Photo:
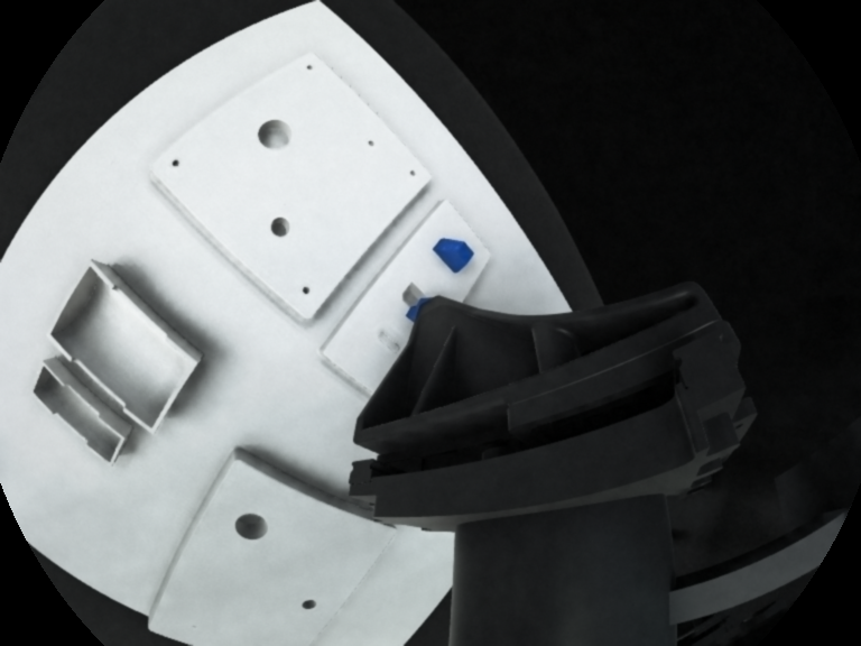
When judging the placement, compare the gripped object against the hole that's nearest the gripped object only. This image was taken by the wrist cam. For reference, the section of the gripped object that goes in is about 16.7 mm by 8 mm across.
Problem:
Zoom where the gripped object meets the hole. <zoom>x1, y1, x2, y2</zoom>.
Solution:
<zoom>370, 240, 490, 360</zoom>
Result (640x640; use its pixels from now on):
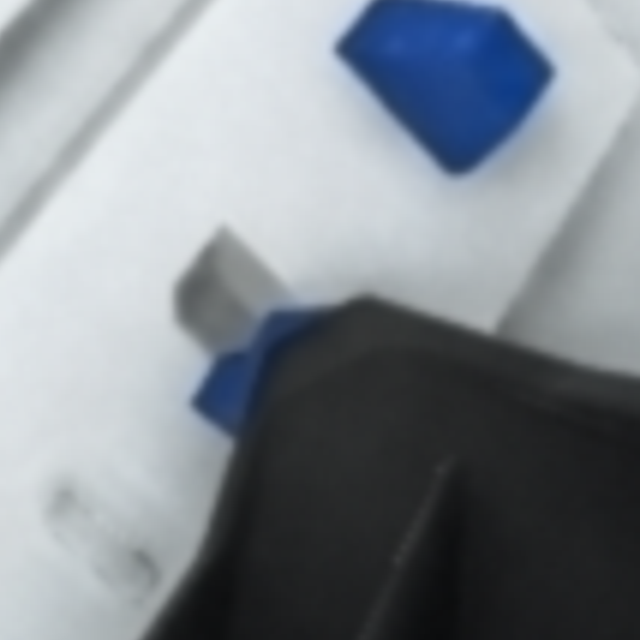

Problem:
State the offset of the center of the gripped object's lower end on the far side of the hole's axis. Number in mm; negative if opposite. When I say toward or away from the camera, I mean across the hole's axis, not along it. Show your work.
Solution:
Leading end at (262,418), hole at (258,327)
Gap along the axis ≈ 1.6 mm
Pushed straight in, it lands at (253,417)
Its miss has a component of 5.3 px to the near side
Scale that way ≈ 8.18 px/mm
Offset = 5.3 / 8.18 = 0.6 mm
Answer: -0.6

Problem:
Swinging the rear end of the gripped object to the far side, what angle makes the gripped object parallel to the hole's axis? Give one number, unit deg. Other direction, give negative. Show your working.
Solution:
Leading end at (262,418)
10 mm back along its center line: (324,419)
If it were straight, that would be at (318,420)
The difference has a component of 5.4 px to the far side
At about 8.43 px/mm, that's 5.4 / 8.43 = 0.6 mm
Its rear end leans asin(0.6 / 10) = 3° that way, so its leading end points to the near side
Answer: -3

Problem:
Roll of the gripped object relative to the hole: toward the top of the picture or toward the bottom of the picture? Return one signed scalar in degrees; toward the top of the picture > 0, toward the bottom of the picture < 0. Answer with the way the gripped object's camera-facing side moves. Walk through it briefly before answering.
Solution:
Across its leading end, its midline runs from (245,450) to (279,386)
Matched to the hole, that would run from (242,448) to (281,388)
So it's rolled about 5° toward the bottom of the picture
Answer: -5
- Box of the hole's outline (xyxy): [176, 225, 345, 413]
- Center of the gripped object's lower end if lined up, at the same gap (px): (266,326)
